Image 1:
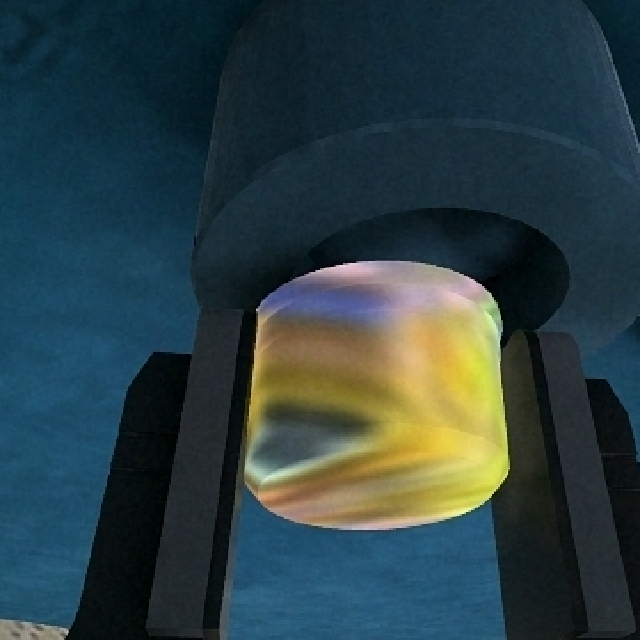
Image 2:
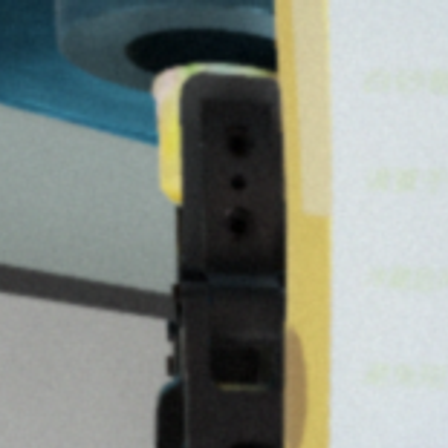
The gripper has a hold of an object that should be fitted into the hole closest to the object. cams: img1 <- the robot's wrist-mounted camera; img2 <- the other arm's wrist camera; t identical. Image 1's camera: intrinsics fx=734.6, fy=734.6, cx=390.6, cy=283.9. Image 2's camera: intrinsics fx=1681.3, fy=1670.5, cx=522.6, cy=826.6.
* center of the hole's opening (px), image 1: (428, 298)
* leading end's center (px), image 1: (376, 330)
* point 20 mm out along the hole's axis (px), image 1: (437, 428)
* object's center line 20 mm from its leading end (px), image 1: (378, 465)
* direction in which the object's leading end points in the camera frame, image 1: [-0.03, -0.82, 0.57]
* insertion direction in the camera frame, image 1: [-0.03, -0.81, 0.58]
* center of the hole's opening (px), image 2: (218, 58)
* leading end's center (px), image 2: (232, 87)
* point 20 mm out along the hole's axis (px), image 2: (220, 156)
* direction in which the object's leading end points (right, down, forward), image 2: [-0.01, -0.99, -0.14]
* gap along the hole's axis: 3.8 mm
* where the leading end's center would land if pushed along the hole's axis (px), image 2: (232, 69)
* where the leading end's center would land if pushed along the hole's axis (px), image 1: (375, 307)
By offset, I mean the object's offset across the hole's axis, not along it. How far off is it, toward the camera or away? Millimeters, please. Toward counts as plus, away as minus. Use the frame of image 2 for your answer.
-7.2 mm
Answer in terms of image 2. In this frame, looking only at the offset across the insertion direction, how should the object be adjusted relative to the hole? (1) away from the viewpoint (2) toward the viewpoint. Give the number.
2
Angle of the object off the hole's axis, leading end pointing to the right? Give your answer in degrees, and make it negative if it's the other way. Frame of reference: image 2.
-0.8
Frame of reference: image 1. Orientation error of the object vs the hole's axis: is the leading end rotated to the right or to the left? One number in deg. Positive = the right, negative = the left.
0.0
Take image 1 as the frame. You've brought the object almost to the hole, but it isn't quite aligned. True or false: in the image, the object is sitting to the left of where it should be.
True
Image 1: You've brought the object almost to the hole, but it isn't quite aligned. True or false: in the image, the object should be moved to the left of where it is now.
False
